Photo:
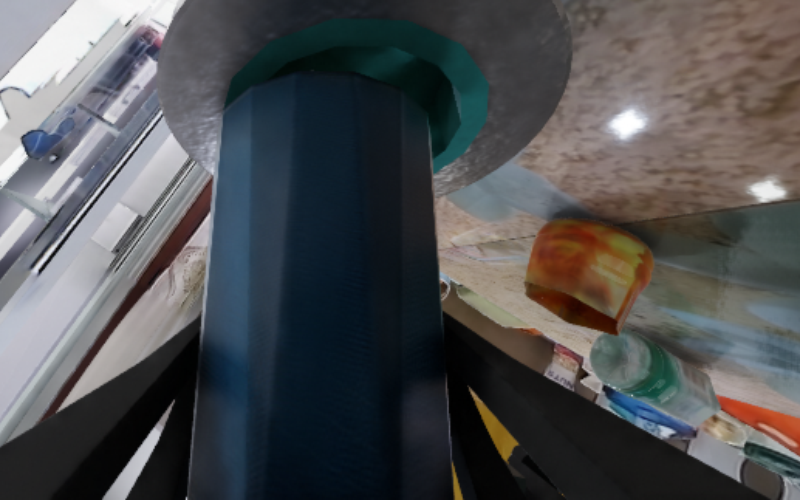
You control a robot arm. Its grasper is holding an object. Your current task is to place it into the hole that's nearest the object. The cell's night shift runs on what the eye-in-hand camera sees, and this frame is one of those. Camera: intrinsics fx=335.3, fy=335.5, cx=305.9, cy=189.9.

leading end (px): (322, 145)
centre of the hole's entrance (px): (349, 135)
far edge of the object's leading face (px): (326, 189)
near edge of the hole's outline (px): (353, 44)
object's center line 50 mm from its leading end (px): (320, 278)
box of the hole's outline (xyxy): [244, 46, 461, 186]
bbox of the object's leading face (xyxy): [217, 68, 429, 189]
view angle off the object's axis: 57°
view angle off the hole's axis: 51°
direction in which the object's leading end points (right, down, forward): [0.03, -0.90, 0.43]
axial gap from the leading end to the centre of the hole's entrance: 0.0042 m
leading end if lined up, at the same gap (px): (350, 144)
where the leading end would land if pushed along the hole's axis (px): (322, 136)
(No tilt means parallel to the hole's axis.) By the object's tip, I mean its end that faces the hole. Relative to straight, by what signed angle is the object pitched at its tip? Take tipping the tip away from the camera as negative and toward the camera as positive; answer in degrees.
+4°
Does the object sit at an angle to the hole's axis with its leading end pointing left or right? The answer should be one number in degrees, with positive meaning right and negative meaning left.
0
